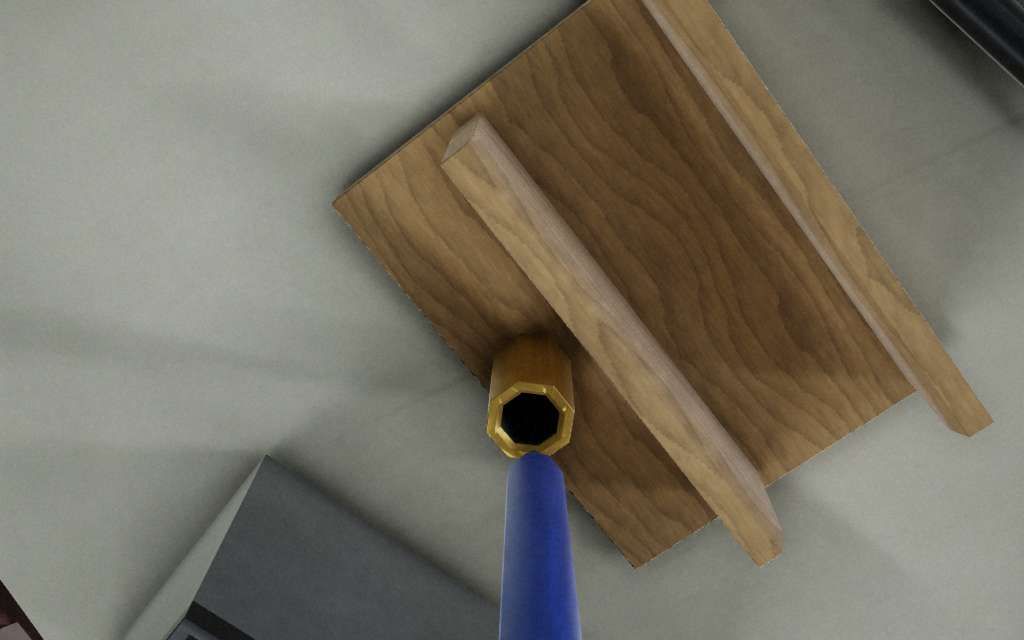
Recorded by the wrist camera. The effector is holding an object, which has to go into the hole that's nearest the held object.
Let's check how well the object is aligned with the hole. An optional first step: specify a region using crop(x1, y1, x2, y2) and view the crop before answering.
crop(410, 260, 670, 520)
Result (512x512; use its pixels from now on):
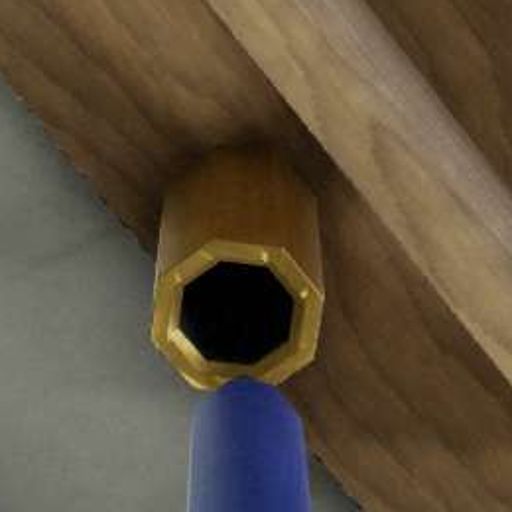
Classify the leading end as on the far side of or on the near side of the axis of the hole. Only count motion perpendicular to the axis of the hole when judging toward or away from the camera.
Far side
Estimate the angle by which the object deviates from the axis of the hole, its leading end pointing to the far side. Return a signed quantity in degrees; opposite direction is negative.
+10.1
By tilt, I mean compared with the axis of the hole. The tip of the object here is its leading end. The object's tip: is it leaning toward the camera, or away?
away
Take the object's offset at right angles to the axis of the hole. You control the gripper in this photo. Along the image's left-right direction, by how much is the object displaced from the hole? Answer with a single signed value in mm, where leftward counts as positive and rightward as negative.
-0.7 mm
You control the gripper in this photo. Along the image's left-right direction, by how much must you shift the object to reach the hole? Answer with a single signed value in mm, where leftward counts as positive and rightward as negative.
+0.7 mm
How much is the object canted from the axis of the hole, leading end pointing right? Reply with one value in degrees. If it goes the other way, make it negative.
-0.4
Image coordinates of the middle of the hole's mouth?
(236,318)
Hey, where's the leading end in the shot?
(243,387)
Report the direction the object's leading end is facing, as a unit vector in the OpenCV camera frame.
[0.01, -0.16, 0.99]
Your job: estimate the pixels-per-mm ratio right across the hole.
9.9
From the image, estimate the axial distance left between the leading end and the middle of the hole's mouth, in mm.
4.1
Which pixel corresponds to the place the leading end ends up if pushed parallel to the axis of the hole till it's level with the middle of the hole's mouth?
(243,369)
